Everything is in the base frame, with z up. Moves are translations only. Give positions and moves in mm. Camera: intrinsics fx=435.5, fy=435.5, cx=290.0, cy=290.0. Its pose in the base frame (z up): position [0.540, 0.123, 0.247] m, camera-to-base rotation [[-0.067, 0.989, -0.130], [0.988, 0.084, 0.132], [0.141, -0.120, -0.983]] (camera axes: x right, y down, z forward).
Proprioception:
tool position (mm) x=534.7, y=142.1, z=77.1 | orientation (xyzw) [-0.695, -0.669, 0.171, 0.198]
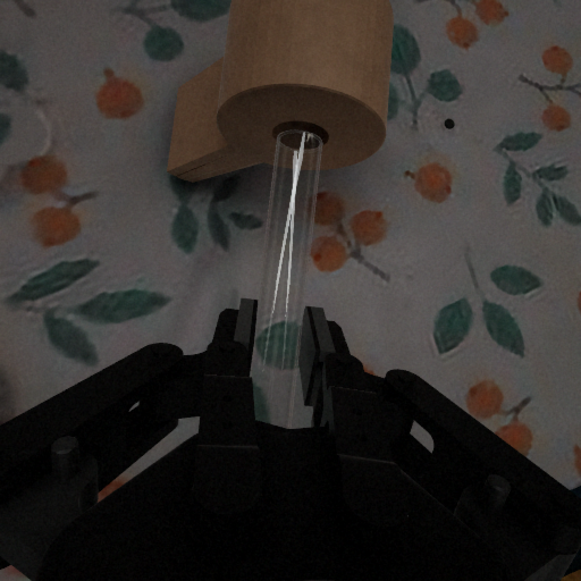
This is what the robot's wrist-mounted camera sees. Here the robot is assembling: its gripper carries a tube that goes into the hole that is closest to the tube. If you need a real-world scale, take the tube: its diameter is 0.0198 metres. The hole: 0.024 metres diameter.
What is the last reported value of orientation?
[-0.695, -0.669, 0.171, 0.198]
